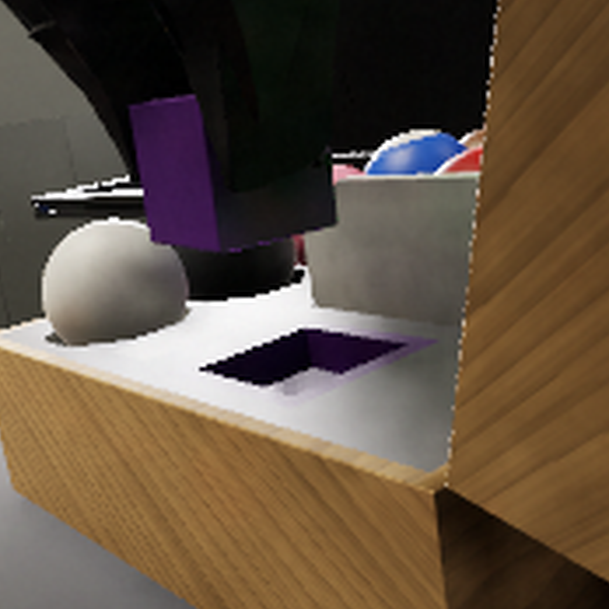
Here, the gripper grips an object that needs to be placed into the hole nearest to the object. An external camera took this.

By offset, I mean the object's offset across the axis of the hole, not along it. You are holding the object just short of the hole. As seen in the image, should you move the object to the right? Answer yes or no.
Yes

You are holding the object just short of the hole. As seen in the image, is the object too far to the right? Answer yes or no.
No
